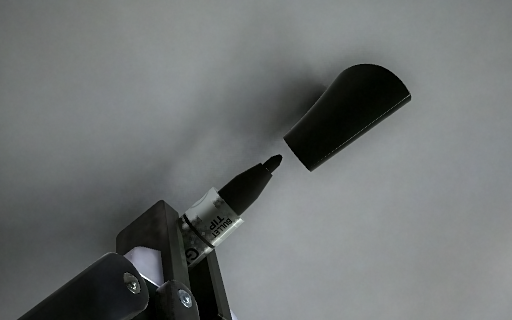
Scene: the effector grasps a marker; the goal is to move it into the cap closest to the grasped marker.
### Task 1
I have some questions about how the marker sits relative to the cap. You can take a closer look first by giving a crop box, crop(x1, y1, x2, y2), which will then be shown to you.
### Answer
crop(210, 90, 320, 200)
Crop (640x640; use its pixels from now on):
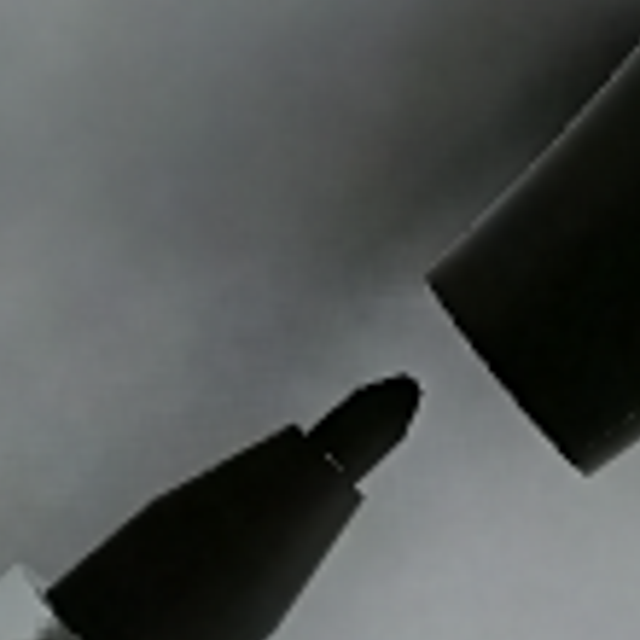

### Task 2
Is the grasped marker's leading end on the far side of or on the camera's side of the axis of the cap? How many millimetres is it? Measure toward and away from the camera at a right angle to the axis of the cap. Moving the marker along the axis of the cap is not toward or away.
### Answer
Hard to tell from this view: probably between 6.0 mm to the camera's side and 12.0 mm to the far side. I'd look again from closer, or from another side.

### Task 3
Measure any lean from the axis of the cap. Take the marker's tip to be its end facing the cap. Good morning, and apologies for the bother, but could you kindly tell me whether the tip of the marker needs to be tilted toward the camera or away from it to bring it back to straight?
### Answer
Toward

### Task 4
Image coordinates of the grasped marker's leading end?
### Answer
(417, 380)

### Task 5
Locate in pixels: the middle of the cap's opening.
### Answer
(507, 374)

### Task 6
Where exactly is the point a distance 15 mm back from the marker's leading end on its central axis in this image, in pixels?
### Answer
(223, 557)

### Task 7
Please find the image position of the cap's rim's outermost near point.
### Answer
(500, 381)

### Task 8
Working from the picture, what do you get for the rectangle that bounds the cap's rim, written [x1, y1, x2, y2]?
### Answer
[434, 284, 579, 463]

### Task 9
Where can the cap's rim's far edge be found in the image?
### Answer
(513, 367)

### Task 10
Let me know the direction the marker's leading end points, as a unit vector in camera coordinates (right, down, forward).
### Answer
[0.74, -0.67, 0.03]

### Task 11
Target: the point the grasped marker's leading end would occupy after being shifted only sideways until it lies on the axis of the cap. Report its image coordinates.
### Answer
(454, 416)

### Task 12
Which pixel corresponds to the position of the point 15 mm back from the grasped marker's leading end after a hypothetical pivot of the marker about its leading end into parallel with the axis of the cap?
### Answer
(217, 541)

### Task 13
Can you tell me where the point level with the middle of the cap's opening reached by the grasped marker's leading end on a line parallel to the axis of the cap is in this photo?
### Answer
(470, 337)
